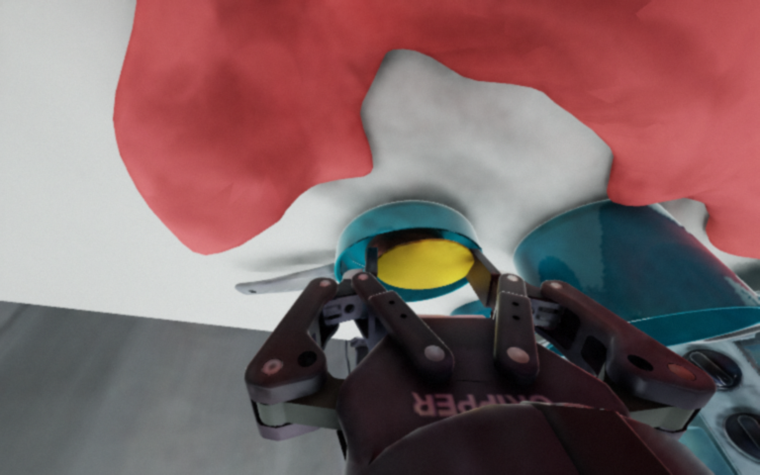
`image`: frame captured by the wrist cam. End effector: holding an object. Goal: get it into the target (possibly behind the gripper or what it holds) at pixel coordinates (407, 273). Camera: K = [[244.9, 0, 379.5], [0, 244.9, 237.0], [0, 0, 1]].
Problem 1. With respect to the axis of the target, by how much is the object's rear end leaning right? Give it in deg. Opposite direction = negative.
-2.4

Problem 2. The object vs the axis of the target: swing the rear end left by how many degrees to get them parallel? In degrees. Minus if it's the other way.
-2.4

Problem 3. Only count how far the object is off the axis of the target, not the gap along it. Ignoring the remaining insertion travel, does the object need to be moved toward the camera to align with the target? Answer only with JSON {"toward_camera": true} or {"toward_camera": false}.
{"toward_camera": false}

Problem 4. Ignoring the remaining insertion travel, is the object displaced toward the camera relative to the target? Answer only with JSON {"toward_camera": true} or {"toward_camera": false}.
{"toward_camera": true}

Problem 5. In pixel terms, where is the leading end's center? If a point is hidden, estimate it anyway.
(422, 266)

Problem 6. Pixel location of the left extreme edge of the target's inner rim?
(338, 281)

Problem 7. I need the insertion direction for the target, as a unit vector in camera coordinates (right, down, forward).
[-0.04, -0.80, 0.60]

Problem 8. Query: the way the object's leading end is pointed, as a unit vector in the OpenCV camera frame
[0.00, -0.81, 0.58]

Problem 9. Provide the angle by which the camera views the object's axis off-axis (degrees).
61.6 deg

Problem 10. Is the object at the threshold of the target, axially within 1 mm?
No

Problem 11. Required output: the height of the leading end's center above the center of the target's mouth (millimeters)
7.9 mm

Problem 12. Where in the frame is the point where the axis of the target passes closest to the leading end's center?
(408, 282)

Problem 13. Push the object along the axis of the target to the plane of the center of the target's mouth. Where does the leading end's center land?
(421, 256)

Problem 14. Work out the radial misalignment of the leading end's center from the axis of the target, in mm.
25.2 mm
